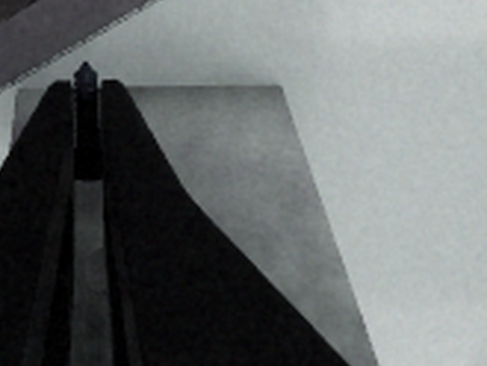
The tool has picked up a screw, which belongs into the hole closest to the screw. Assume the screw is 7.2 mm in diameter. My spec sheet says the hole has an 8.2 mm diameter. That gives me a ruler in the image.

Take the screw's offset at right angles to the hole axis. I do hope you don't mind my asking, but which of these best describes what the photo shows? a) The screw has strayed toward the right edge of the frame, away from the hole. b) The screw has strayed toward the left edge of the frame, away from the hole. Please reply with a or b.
b
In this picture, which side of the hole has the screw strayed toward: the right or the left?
It has strayed toward the left.
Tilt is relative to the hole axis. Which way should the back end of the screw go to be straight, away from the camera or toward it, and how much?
Toward the camera, 6 degrees.
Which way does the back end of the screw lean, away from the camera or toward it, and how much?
Away from the camera, 6 degrees.
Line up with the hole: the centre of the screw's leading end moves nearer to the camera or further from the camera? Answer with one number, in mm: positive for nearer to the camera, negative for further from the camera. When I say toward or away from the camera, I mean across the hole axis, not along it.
4
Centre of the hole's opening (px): x=108, y=269
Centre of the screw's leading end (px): x=88, y=164
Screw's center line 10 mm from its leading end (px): x=86, y=111
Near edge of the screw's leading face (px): x=88, y=182
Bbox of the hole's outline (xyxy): [83, 247, 134, 294]
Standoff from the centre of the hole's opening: 20 mm
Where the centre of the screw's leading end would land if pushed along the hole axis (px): x=90, y=249
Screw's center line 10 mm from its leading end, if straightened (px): x=87, y=115
